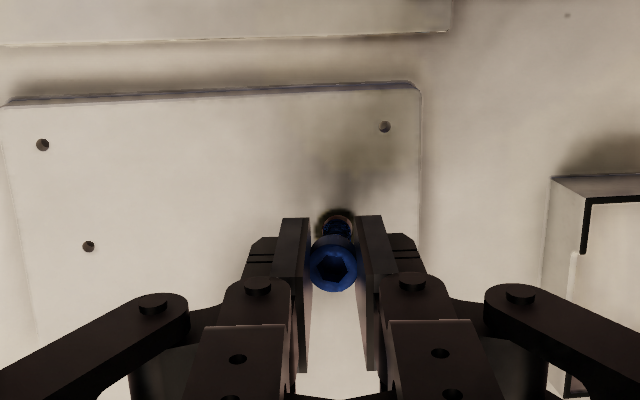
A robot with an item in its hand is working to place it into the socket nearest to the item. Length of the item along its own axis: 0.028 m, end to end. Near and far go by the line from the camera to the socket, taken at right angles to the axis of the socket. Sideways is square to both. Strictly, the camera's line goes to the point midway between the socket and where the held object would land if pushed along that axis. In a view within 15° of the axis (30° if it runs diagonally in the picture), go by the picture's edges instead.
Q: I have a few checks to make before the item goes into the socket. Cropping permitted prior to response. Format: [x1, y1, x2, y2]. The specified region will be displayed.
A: [290, 180, 390, 280]
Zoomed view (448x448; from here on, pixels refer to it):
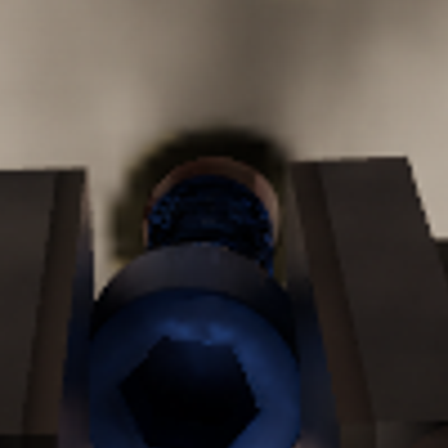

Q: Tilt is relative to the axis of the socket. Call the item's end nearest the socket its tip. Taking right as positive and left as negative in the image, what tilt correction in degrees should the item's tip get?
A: -9°

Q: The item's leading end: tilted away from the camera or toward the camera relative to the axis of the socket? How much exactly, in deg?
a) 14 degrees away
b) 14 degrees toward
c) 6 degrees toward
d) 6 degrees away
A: d

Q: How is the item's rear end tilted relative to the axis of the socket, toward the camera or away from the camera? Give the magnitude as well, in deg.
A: 6 degrees toward
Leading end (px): (210, 231)
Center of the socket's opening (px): (213, 226)
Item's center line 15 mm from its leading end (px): (200, 312)
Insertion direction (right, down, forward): [-0.12, -0.31, 0.94]
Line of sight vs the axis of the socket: 23 degrees
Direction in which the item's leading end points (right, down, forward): [0.06, -0.27, 0.96]
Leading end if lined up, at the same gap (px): (215, 232)
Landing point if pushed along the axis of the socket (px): (208, 225)
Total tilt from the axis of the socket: 11 degrees
